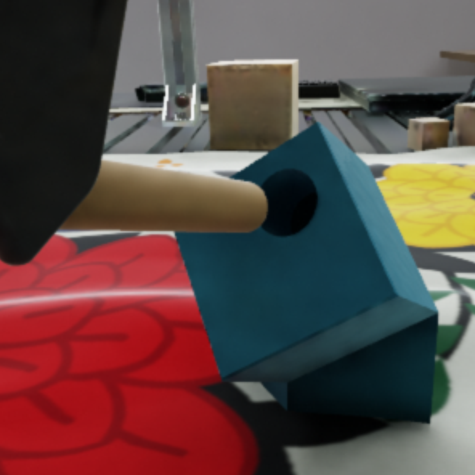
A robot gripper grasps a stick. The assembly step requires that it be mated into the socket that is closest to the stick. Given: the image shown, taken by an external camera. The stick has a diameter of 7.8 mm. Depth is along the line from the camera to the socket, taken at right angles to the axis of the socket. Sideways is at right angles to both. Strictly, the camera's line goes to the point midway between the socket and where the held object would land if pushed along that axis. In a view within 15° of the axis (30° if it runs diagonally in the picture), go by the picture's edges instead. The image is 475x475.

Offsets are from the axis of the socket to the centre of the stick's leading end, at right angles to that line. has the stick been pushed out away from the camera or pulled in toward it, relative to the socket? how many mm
pulled in toward the camera, 3.4 mm
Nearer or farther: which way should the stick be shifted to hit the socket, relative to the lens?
Farther
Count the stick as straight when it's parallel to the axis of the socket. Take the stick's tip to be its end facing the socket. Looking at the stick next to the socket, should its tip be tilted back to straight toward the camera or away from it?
Its tip should be tilted back toward the camera.
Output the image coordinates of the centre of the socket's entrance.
(285, 202)
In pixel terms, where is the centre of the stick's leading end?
(247, 207)
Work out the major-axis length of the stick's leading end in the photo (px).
51 px
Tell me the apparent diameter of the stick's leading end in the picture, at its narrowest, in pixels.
44 px
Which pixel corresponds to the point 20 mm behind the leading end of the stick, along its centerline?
(167, 200)
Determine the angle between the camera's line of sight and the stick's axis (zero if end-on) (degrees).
30°
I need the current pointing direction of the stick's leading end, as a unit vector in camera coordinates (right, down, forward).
[0.50, -0.01, 0.87]
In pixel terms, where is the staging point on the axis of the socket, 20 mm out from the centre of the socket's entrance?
(225, 169)
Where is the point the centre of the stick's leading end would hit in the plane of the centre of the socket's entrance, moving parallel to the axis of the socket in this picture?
(290, 228)
